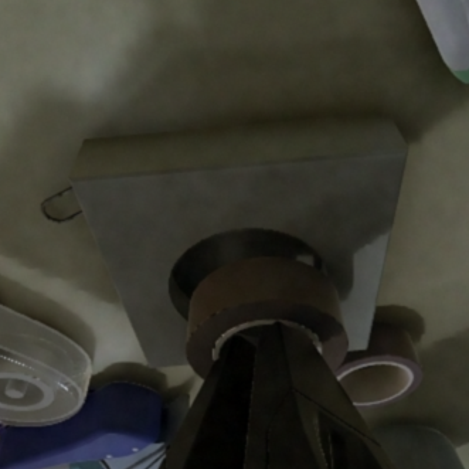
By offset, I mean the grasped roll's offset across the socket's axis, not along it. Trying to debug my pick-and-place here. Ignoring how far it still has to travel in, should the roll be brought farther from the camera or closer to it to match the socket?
Closer
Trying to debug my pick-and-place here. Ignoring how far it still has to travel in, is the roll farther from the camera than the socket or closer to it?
Farther
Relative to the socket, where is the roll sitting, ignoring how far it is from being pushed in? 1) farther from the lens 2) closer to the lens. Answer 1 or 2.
1
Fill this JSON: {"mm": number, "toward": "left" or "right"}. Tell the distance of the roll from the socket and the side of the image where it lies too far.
{"mm": 3.8, "toward": "right"}
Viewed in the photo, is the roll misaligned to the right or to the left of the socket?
Right
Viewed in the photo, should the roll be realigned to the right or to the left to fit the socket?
Left
